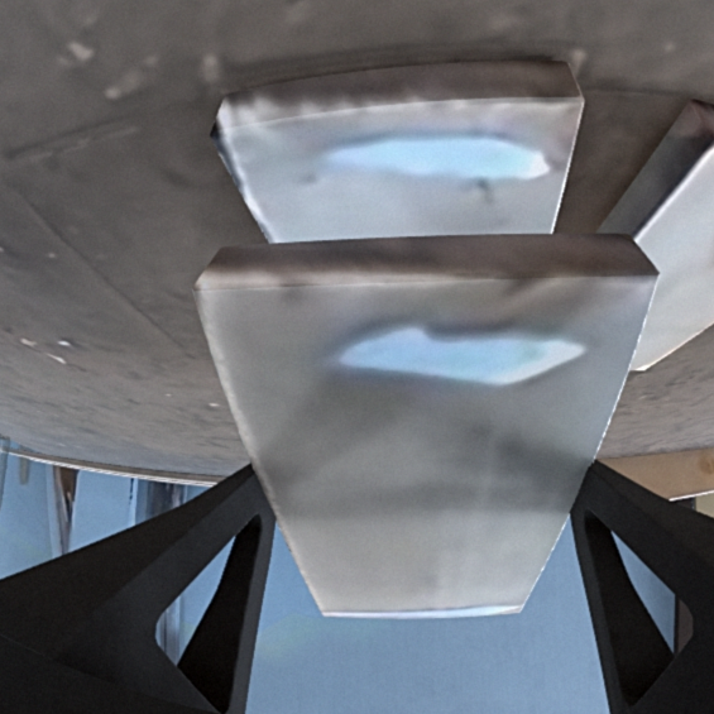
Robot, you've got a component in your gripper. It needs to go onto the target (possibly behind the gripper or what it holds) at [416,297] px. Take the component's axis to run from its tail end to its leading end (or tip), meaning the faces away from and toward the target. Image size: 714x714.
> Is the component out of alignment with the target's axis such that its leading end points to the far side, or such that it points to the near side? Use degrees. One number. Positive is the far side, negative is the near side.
29
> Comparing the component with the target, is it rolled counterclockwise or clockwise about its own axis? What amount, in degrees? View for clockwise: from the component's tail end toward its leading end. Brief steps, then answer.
Across its leading end, its midline runs from (283, 482) to (556, 480)
Matched to the target, that would run from (286, 489) to (558, 473)
So it's rolled about 5° clockwise
Final answer: Clockwise, 5°
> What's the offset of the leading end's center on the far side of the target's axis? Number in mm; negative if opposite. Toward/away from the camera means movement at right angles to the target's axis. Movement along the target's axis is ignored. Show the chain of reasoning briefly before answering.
Leading end at (420, 486), target at (416, 297)
Gap along the axis ≈ 60.4 mm
Pushed straight on, it lands at (417, 293)
Its miss has a component of 3.5 px to the near side
Scale that way ≈ 1.45 px/mm
Offset = 3.5 / 1.45 = 2.4 mm
Final answer: -2.4
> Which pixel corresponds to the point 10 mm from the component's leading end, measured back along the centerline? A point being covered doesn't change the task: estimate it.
(420, 517)
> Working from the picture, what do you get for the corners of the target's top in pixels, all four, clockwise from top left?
(196, 133), (588, 101), (514, 369), (349, 376)
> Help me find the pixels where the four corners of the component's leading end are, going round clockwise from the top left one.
(210, 235), (629, 234), (515, 582), (325, 584)
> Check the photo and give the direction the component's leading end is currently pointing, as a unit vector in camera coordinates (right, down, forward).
[-0.02, -0.56, 0.83]
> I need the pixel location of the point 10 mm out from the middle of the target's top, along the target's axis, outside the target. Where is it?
(417, 325)
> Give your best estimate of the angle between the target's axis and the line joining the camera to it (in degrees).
62°
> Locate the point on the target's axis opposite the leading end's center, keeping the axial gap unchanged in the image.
(419, 487)
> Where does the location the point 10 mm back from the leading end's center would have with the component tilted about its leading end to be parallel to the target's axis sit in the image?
(421, 521)
